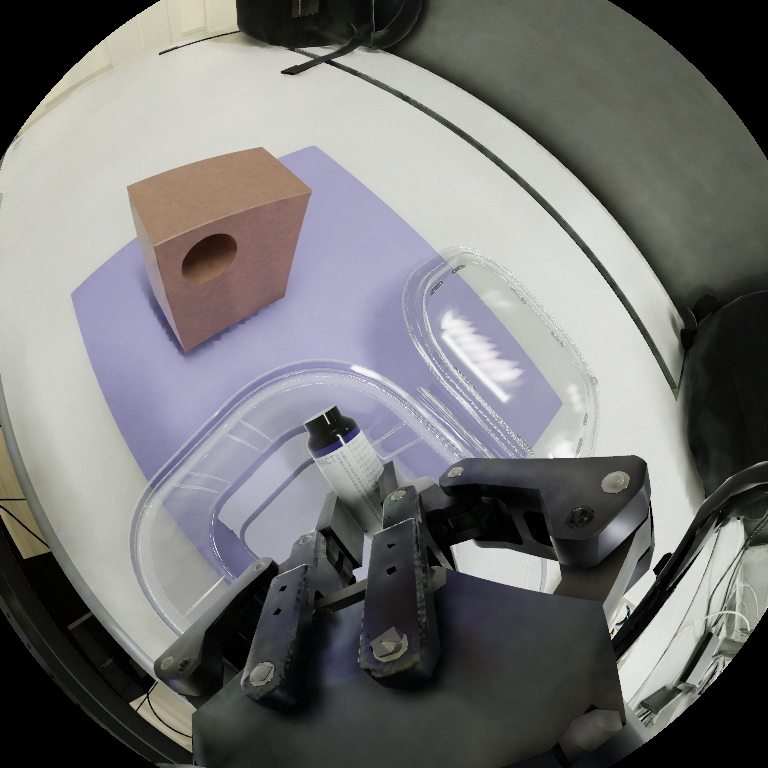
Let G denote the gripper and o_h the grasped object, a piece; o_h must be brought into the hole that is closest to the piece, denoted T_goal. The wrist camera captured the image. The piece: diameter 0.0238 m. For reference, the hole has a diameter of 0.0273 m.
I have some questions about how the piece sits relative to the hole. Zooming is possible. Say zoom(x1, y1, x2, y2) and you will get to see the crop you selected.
zoom(90, 140, 550, 600)
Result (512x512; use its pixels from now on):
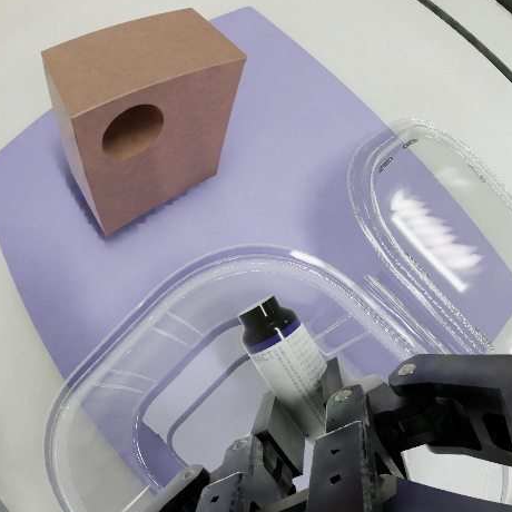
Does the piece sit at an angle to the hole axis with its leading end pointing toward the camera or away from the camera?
Toward
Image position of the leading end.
(255, 305)
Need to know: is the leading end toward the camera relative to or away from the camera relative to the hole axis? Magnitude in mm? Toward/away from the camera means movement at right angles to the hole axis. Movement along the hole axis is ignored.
21 mm away
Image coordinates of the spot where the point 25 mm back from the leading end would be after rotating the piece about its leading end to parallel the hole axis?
(298, 356)
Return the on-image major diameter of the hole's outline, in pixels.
71
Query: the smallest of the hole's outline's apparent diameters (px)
43
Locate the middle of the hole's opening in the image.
(133, 133)
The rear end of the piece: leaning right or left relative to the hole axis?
Left
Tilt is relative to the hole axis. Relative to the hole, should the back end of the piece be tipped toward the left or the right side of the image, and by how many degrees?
Toward the right side, 9 degrees
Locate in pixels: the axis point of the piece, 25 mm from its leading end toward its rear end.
(288, 360)
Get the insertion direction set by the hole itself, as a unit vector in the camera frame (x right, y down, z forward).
[-0.64, -0.76, 0.04]
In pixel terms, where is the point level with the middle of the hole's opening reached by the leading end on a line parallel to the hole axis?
(146, 160)
